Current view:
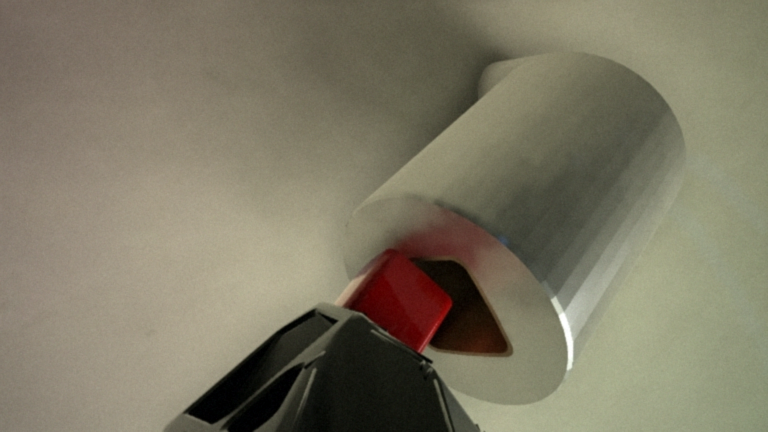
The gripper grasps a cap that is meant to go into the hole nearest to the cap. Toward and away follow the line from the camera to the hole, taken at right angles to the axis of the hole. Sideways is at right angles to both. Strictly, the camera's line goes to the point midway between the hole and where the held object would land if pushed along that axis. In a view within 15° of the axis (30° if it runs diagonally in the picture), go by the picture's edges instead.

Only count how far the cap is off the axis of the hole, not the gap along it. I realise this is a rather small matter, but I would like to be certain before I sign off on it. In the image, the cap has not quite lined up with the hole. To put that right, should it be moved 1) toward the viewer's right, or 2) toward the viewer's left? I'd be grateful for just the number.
1
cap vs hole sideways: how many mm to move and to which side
6 mm, right
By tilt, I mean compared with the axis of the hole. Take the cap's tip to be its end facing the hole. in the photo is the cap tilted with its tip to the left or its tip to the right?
left
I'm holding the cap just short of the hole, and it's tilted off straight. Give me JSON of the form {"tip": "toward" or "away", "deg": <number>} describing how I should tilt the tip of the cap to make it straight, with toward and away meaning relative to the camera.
{"tip": "away", "deg": 2}
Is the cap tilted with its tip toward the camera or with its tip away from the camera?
It's tilted 2° with its tip toward the camera.
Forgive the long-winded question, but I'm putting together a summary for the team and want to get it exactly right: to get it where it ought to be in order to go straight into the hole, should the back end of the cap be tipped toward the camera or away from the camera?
Toward
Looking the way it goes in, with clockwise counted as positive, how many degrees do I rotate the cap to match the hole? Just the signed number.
+21
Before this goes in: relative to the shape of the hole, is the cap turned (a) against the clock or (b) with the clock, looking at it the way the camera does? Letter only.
a
